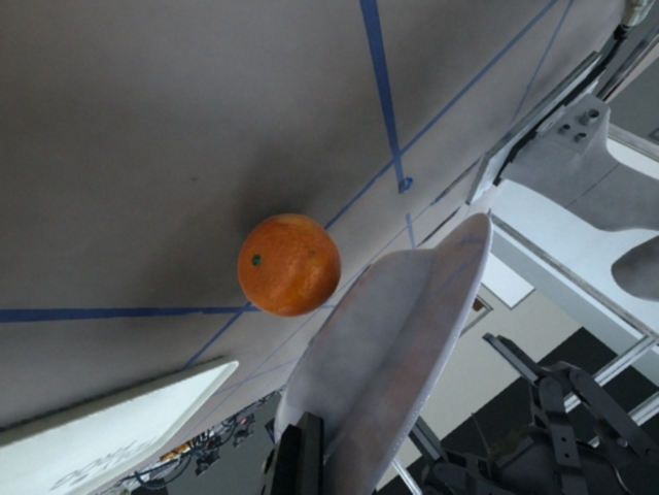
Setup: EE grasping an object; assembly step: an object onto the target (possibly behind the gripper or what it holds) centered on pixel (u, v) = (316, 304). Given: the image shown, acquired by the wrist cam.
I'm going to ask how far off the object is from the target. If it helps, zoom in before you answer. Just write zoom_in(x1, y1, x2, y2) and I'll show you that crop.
zoom_in(200, 200, 410, 410)
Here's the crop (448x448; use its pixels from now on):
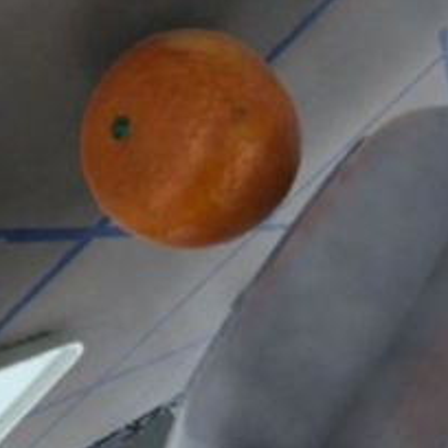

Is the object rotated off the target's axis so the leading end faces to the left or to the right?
Left

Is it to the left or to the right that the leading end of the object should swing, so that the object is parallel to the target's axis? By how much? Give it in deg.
Right, 15°

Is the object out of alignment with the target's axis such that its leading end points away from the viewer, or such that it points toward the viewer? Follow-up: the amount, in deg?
Toward, 5°

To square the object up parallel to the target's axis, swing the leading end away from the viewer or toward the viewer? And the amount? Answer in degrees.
Away, 5°

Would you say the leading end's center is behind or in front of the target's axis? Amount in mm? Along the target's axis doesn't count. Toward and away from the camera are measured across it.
Unclear from this view: somewhere between 7.0 mm in front and 5.0 mm behind. I'd look again from closer, or from another side.
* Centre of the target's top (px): (248, 222)
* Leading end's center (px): (280, 265)
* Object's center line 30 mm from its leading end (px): (357, 323)
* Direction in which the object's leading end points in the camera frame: [-0.81, -0.54, 0.24]
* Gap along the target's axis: 17.9 mm
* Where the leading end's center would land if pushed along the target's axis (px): (247, 223)
